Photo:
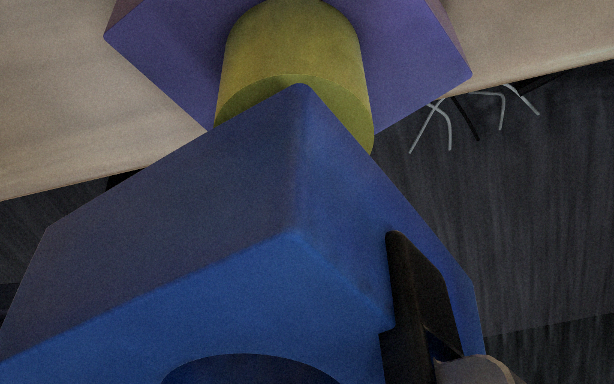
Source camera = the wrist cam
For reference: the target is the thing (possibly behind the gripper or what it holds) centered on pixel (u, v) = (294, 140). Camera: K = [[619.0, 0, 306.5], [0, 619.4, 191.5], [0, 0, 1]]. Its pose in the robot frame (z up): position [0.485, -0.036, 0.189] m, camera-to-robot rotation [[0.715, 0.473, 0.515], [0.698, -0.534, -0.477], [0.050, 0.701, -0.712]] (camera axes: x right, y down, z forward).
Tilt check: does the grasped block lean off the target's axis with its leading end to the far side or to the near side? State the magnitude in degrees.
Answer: 0°

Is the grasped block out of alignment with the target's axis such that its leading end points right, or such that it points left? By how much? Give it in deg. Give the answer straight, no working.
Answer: 5° right

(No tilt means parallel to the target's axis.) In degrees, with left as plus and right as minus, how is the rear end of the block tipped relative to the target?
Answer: +5°

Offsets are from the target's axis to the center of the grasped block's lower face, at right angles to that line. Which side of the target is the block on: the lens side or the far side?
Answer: the far side

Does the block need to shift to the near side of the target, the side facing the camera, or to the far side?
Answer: near

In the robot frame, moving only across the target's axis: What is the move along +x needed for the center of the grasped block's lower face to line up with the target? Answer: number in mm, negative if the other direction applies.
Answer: -10

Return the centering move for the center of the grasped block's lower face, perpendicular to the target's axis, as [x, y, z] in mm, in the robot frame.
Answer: [-10.2, 21.0, 0.0]

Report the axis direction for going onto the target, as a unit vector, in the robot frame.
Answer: [0.00, 0.00, -1.00]
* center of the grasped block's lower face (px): (267, 257)
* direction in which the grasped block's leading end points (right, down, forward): [0.03, -0.70, 0.72]
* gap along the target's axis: 17 mm
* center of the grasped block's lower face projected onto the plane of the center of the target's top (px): (267, 206)
